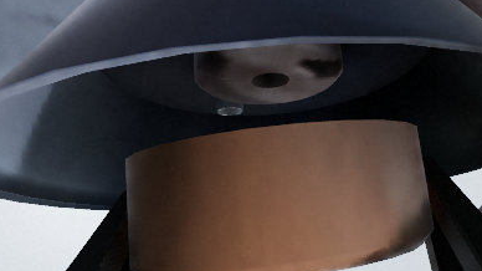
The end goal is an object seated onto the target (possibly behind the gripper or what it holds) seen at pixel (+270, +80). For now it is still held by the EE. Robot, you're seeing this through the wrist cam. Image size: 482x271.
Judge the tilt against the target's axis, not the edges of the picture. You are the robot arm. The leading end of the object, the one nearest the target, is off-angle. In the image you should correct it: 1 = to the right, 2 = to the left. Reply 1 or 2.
1
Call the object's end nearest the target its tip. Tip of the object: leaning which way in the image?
Left
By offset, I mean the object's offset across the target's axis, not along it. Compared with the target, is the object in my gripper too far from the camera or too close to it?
It's too close to the camera.
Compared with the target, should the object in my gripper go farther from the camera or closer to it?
It should go farther from the camera.
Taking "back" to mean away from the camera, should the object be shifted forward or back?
back
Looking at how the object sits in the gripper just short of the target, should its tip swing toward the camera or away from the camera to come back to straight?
Its tip should swing 8° away from the camera.
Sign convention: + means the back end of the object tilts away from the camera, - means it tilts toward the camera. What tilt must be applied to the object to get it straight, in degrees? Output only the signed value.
-8
